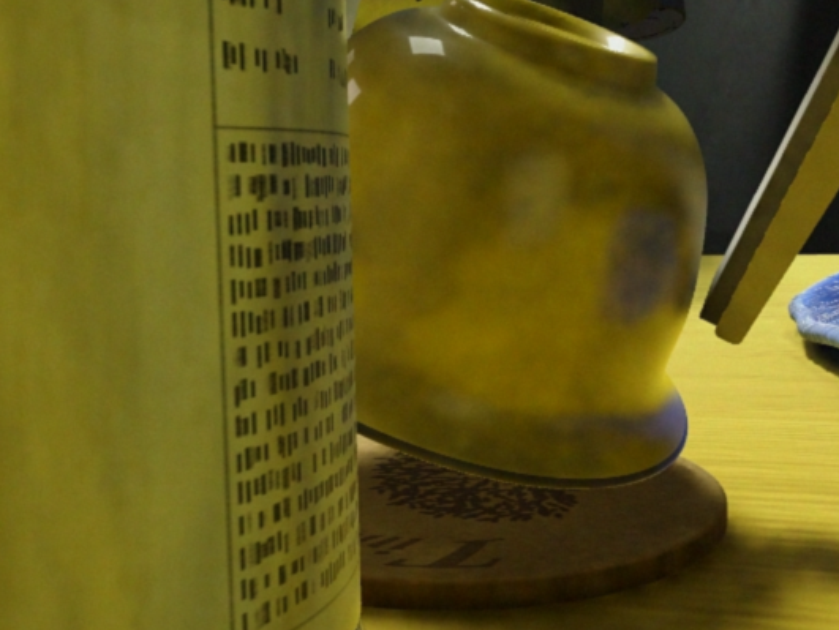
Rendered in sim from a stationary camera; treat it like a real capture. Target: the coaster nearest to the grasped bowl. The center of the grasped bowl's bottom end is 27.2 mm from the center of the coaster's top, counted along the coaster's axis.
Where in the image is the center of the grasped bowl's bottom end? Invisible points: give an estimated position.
(437, 327)
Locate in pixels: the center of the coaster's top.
(445, 479)
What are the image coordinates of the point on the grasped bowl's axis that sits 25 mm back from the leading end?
(487, 199)
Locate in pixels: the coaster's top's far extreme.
(443, 419)
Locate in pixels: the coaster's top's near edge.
(447, 581)
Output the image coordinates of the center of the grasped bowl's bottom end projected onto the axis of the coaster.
(442, 327)
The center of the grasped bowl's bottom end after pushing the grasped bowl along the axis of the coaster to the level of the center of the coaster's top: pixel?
(440, 479)
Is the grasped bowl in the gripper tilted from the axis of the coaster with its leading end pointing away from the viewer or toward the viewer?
Away
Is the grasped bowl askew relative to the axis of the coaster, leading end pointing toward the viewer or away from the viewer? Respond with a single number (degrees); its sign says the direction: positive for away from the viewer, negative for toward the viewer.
17
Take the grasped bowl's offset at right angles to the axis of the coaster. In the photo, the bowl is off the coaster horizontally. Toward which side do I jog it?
The right side
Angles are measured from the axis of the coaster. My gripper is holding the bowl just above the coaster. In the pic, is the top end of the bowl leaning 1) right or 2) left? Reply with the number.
1
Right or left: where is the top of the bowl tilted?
right
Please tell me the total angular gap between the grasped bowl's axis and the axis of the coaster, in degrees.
27°
